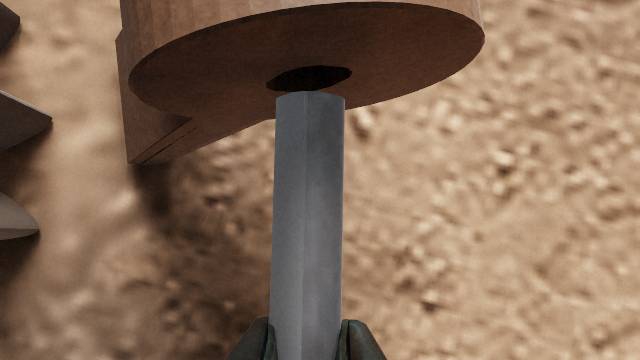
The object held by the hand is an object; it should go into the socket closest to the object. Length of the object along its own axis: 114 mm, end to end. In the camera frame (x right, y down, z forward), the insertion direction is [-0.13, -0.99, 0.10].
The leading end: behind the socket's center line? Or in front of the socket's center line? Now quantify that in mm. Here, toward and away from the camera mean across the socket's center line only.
3 mm in front

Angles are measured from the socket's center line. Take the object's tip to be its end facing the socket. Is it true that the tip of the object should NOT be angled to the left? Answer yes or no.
no
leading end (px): (310, 100)
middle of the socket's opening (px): (308, 79)
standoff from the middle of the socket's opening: 5 mm
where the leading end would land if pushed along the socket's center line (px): (306, 74)
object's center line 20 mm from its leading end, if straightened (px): (325, 210)
